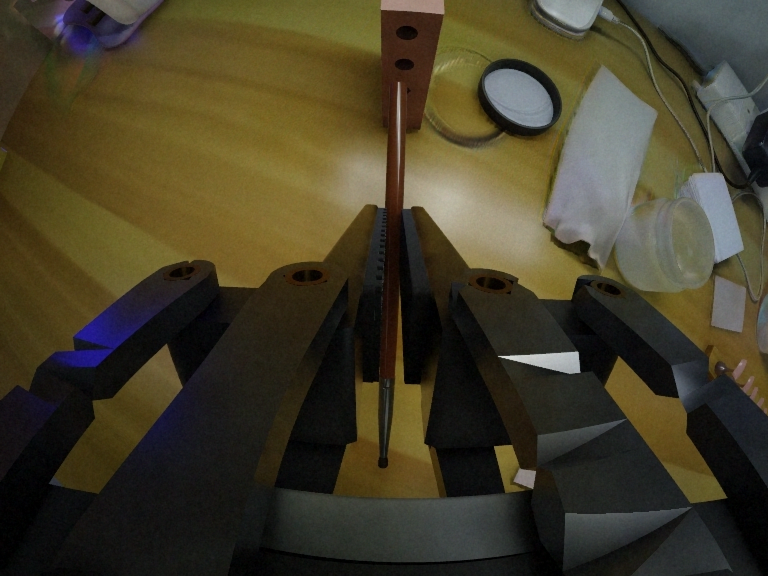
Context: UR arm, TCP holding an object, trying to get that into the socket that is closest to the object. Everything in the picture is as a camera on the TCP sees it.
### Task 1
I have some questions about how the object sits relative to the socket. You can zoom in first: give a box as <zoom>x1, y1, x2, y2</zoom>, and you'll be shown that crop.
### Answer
<zoom>330, 20, 460, 150</zoom>
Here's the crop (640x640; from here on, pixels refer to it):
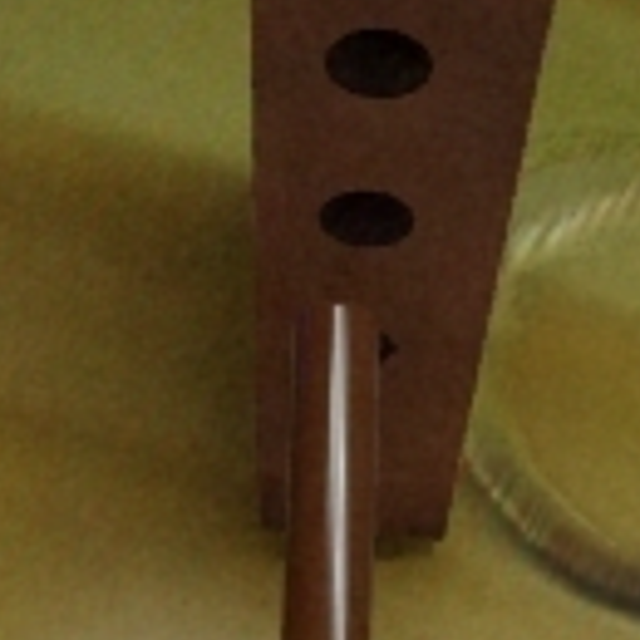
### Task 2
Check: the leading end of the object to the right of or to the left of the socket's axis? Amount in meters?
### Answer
left, 0.0019 m
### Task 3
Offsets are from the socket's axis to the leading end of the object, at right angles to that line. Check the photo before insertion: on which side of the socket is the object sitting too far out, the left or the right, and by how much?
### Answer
The left, 1.9 mm
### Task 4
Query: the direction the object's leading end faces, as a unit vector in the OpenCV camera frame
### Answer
[0.04, -0.99, -0.11]
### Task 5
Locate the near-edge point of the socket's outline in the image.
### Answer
[367, 190]
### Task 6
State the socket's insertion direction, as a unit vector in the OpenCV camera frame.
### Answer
[0.06, -1.00, 0.02]
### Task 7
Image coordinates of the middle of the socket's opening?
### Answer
[366, 219]
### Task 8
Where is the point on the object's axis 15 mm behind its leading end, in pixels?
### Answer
[331, 488]
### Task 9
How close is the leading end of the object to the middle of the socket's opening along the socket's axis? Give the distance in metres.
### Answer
0.0124 m
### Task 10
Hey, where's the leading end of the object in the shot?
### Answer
[336, 316]
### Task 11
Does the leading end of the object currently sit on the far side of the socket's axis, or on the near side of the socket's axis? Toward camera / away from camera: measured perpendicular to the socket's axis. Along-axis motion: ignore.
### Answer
near side
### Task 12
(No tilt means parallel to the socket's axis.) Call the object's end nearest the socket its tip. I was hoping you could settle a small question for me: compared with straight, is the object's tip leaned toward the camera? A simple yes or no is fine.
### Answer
Yes
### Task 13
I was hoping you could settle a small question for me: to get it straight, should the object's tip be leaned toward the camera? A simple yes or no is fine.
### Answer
No
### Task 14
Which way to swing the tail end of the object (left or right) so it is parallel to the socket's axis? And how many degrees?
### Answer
left, 1°
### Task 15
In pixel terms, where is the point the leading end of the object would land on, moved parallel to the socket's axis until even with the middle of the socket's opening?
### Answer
[343, 198]
